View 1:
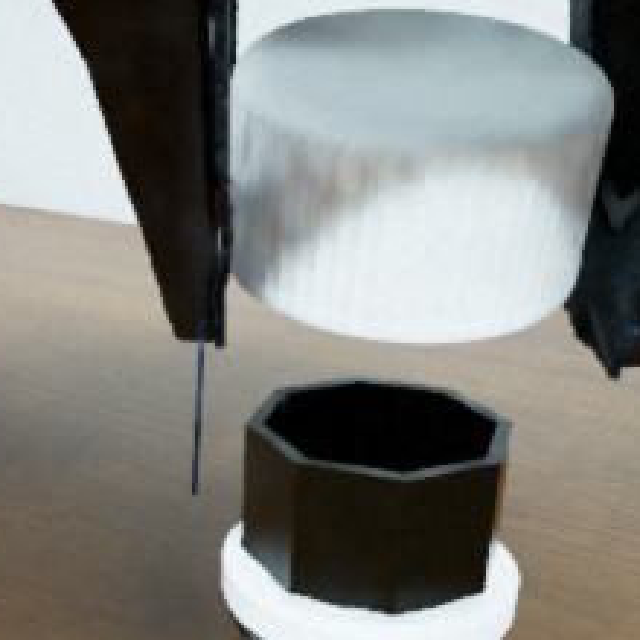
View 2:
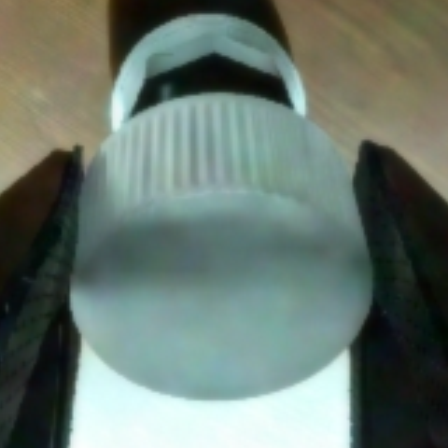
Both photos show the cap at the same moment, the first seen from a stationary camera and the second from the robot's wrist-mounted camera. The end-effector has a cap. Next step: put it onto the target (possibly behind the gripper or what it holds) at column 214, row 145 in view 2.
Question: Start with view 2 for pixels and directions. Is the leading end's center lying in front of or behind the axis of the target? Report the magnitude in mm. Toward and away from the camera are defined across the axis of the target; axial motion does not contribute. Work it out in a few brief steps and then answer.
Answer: View 2: leading end at [216, 209], target at [214, 145]
View 1: leading end at [394, 249], target at [380, 423]
Let g be the gap along the axis, d the offset away from view 2's camera, and s the offset to the right in view 2
s ≈ -0.7 mm
In view 2 it looks 7.2 mm out along the axis: 0.33 g + 0.94 d + 0.01 s = 7.2
In view 1 it looks 15.2 mm out along the axis: 0.92 g - 0.36 d + 0.13 s = 15.2
Solving: g = 17.3 mm, d = 1.6 mm
Final answer: 1.6 mm behind
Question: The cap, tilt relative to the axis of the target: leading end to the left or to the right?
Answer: Right
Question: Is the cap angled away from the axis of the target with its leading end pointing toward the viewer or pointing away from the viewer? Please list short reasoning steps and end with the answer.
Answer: If it were straight, the cap would be seen about 24° from end-on
It's seen about 38° from end-on
Its rear end leans 38 - 24 = 14° away from the viewer, so its leading end points toward the viewer
Final answer: Toward
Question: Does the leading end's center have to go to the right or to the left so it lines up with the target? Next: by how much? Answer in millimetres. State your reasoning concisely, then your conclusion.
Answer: Leading end at [216, 209], target at [214, 145]
Gap along the axis ≈ 17.2 mm
Pushed straight on, it lands at [210, 157]
Its miss has a component of 5.2 px to the left
Scale that way ≈ 7.62 px/mm
Offset = 5.2 / 7.62 = 0.7 mm
Final answer: 0.7 mm right
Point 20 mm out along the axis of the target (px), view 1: [398, 213]
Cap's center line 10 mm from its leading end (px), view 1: [409, 141]
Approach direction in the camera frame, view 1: [0.00, 0.92, 0.40]
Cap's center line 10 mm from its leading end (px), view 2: [220, 269]
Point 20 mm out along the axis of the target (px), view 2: [222, 206]
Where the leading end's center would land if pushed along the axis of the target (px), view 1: [378, 430]
